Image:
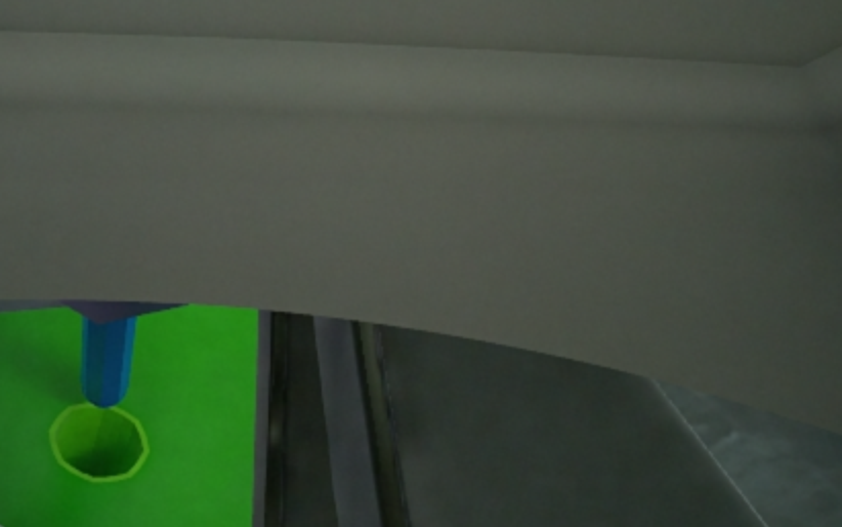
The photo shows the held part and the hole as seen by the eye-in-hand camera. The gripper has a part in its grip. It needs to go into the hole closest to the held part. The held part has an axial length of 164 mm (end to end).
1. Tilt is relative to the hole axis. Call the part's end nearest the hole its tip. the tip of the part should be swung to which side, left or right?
left
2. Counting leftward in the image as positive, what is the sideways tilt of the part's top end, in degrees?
3.4°
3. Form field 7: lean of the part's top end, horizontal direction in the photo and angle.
Left, 3.4°
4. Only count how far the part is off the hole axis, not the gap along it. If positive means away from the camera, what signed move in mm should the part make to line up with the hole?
-3.7 mm
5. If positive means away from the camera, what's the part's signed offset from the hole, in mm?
+3.7 mm
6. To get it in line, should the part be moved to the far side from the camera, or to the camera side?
To the camera side, 3.7 mm.
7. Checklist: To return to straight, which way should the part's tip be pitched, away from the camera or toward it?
The tip should be pitched 22.5° toward the camera.
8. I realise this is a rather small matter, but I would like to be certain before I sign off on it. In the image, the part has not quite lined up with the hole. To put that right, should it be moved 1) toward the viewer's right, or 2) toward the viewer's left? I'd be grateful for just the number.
1
